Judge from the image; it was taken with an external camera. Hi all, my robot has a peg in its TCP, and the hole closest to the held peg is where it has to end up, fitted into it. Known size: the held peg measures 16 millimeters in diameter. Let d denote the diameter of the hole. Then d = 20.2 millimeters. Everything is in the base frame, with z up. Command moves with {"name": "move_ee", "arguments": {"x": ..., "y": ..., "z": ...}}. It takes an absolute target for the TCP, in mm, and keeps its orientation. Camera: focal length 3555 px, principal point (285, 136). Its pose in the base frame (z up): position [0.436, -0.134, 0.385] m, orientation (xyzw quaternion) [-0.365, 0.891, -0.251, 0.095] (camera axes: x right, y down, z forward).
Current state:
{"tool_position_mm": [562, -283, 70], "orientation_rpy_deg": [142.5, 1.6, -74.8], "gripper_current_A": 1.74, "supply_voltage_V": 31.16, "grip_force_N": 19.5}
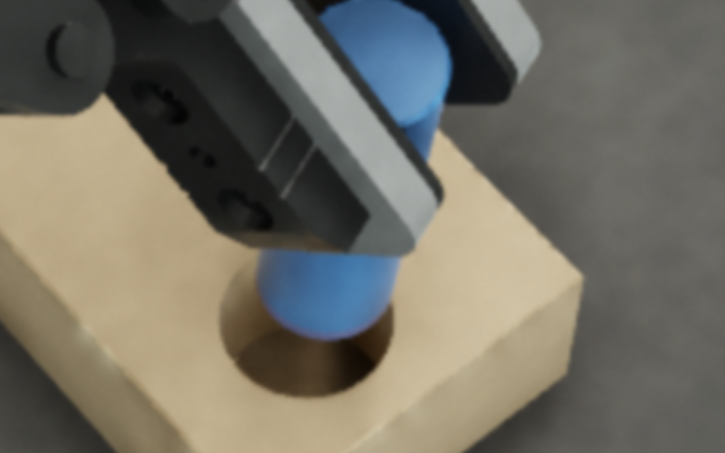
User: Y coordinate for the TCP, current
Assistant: -283 mm

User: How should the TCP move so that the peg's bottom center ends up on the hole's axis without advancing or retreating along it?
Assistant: {"name": "move_ee", "arguments": {"x": 561, "y": -279, "z": 70}}

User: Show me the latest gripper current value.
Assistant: 1.74 A
